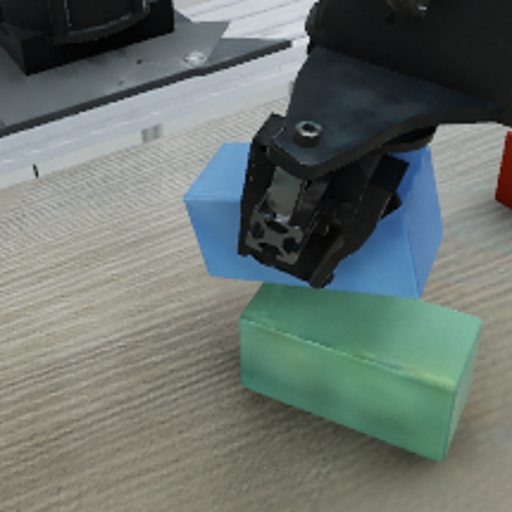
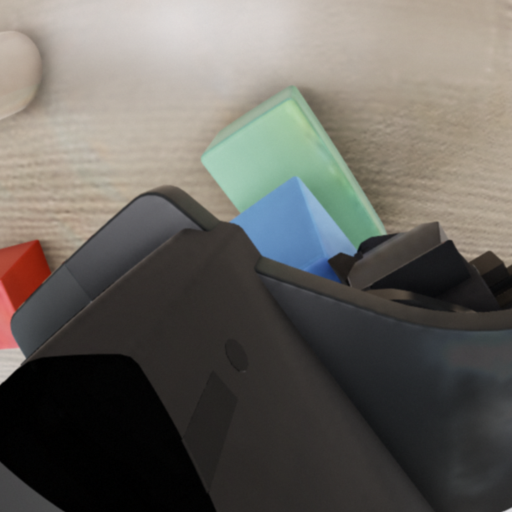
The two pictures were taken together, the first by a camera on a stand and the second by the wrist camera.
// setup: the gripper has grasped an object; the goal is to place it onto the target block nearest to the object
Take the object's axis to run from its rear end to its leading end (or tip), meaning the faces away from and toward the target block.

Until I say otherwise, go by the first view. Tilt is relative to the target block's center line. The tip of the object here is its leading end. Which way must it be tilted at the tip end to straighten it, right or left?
left
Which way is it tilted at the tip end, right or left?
right
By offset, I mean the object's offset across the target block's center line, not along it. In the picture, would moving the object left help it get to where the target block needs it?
No
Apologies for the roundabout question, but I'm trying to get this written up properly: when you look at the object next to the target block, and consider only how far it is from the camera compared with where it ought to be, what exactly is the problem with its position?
It's too far from the camera
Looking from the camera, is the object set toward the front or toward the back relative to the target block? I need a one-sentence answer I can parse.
It is set toward the back.
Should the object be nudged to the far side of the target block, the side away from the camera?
No
